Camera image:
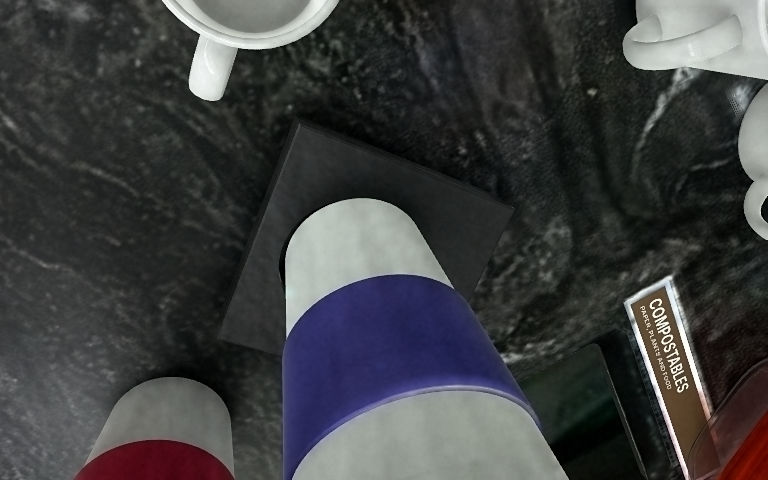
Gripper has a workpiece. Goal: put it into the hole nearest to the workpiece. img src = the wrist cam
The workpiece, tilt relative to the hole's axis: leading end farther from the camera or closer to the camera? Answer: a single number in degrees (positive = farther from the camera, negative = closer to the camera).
-16
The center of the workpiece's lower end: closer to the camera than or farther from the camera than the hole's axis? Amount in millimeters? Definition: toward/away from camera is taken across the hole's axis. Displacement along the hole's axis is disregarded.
Closer, 10.0 mm
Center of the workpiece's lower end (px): [353, 252]
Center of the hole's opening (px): [348, 266]
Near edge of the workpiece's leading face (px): [331, 202]
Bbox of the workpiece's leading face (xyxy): [287, 197, 417, 302]
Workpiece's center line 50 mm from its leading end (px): [374, 325]
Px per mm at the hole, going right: 2.0
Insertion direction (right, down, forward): [-0.20, -0.34, 0.92]
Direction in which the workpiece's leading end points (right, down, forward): [-0.21, -0.59, 0.78]
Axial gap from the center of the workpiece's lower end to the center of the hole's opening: 9.9 mm
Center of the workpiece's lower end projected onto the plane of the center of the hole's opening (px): [350, 245]
